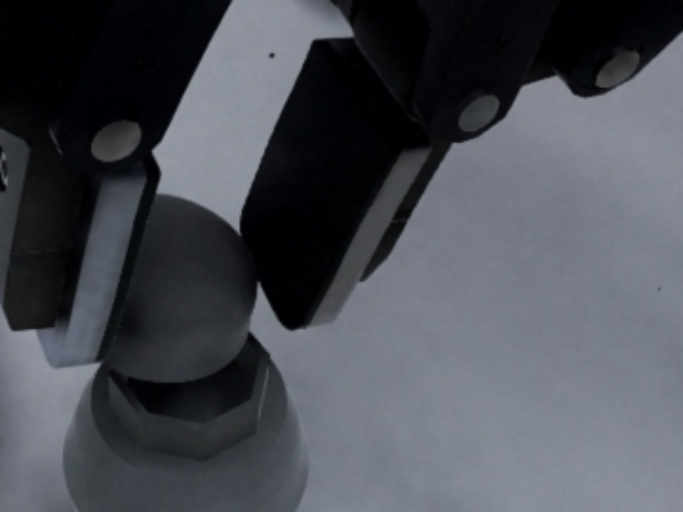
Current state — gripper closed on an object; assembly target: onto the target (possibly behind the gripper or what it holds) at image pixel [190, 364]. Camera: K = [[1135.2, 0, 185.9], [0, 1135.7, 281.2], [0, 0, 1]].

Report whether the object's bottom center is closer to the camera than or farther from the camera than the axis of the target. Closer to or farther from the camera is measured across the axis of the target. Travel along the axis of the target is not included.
farther
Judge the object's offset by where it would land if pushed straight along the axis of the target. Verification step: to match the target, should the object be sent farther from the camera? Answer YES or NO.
NO
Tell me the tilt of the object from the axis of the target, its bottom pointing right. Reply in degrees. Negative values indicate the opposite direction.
-12
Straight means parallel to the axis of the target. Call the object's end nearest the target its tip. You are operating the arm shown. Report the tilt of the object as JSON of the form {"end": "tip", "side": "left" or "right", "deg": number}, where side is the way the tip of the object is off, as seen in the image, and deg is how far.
{"end": "tip", "side": "left", "deg": 12}
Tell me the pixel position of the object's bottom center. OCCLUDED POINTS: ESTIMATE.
(152, 299)
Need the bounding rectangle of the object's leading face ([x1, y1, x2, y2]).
[51, 225, 249, 382]
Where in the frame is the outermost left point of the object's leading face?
(52, 282)
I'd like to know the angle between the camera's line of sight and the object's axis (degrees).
42
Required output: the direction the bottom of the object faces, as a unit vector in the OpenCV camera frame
[-0.24, 0.65, 0.73]
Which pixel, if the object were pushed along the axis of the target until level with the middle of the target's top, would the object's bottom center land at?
(152, 326)
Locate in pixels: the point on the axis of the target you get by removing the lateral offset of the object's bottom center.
(191, 338)
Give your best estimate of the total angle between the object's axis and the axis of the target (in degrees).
12
